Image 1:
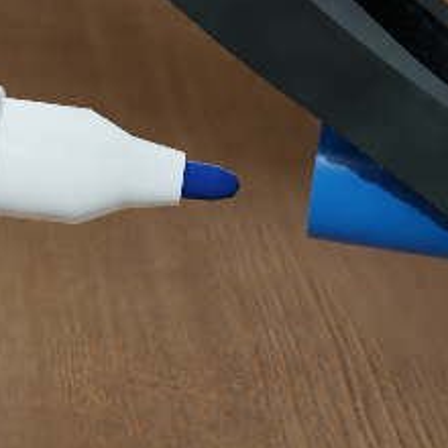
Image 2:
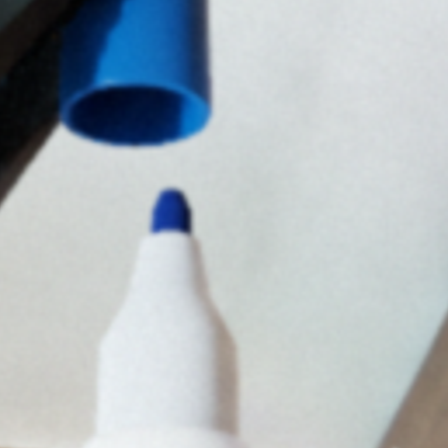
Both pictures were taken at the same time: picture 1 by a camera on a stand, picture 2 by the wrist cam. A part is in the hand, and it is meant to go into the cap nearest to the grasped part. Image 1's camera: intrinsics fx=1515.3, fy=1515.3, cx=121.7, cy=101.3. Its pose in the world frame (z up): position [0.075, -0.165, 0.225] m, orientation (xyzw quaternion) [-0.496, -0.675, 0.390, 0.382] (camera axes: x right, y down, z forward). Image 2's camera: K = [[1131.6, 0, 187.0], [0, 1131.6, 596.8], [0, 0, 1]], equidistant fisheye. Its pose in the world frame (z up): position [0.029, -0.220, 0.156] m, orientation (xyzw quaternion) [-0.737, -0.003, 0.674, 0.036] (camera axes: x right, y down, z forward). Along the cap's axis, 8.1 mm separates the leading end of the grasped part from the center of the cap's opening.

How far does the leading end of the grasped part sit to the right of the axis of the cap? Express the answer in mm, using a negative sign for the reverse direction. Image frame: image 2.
3.6
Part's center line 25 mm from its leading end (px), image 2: (167, 425)
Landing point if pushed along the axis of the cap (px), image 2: (171, 116)
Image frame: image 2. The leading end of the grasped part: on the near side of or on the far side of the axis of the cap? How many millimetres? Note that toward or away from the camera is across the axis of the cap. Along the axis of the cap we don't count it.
Far side, 0.3 mm
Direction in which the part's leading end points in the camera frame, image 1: [0.99, 0.13, -0.03]
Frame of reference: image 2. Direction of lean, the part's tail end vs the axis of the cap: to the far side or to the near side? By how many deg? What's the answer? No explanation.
Near side, 8 degrees
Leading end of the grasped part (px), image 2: (171, 189)
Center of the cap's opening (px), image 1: (317, 168)
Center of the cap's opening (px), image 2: (135, 115)
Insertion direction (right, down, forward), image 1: [0.97, 0.15, -0.17]
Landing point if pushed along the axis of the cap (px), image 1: (313, 198)
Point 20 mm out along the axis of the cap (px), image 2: (134, 301)
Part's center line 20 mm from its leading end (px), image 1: (61, 163)
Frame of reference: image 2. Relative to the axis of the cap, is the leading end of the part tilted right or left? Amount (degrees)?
Right, 1 degree
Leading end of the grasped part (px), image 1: (240, 186)
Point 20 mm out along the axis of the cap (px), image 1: (138, 140)
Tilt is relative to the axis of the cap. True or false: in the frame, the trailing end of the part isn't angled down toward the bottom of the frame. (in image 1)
False
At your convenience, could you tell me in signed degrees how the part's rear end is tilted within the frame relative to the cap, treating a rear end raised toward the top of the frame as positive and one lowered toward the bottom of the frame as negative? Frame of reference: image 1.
-2°
